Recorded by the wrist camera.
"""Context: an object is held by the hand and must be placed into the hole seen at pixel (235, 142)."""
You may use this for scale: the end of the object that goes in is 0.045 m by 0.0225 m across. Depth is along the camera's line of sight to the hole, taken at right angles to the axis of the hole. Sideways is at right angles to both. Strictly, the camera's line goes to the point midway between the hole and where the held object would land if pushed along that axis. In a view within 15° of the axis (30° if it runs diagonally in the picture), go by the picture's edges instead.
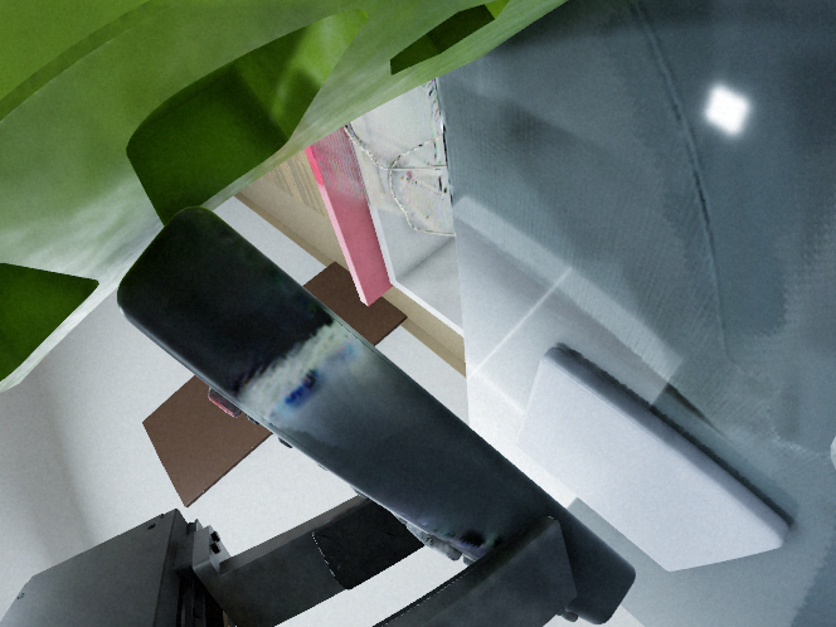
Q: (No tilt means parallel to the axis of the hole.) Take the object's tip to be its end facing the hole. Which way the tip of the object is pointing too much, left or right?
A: It points too much to the left.
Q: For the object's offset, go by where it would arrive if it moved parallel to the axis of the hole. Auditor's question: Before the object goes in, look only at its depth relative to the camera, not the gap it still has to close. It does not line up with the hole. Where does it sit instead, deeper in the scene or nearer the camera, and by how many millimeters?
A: Deeper in the scene, 32 mm
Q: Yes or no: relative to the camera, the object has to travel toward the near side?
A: Yes
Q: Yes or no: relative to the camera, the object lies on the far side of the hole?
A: Yes
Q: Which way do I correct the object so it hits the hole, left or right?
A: right
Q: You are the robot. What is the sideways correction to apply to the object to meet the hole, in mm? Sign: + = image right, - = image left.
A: +21 mm
